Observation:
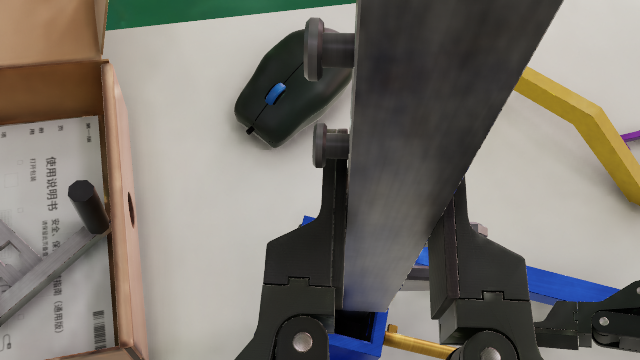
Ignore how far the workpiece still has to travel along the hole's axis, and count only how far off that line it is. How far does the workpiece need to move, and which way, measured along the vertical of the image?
6 mm toward the bottom
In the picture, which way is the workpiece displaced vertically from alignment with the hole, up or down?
Up
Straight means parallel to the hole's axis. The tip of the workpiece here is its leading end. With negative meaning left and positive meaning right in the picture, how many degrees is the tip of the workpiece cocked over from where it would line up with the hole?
8°
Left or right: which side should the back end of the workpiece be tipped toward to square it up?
Right
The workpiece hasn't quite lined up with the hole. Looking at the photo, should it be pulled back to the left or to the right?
It should be pulled back to the left.
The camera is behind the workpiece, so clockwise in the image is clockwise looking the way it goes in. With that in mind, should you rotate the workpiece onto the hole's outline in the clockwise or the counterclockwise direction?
Rotate it in the clockwise direction.
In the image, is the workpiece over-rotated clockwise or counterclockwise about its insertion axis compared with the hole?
counterclockwise
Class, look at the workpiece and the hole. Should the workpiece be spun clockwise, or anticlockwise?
clockwise
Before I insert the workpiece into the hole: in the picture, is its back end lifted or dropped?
Dropped
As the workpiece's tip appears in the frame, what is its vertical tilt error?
Tip tilted up
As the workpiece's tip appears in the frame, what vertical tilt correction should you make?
Tip tilted down
